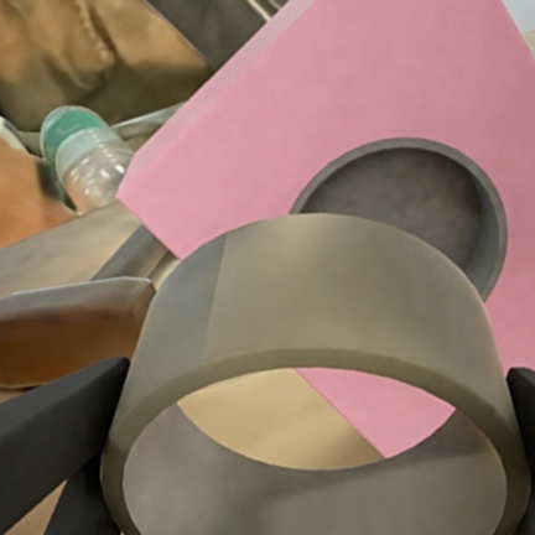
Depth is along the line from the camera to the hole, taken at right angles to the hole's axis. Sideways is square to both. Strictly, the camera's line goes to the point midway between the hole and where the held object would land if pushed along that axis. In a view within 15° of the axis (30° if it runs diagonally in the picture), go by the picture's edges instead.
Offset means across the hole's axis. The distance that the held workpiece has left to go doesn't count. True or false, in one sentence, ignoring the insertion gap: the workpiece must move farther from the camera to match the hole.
True, it must move farther from the camera.
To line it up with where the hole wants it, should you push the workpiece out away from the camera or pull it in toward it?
Push out
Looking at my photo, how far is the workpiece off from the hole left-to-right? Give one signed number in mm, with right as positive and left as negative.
-22 mm
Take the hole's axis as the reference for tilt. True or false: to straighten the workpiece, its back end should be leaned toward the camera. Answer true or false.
true
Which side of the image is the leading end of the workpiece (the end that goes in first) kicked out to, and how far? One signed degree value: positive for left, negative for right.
-9.4°
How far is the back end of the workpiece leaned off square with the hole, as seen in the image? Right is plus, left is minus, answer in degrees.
-9.4°
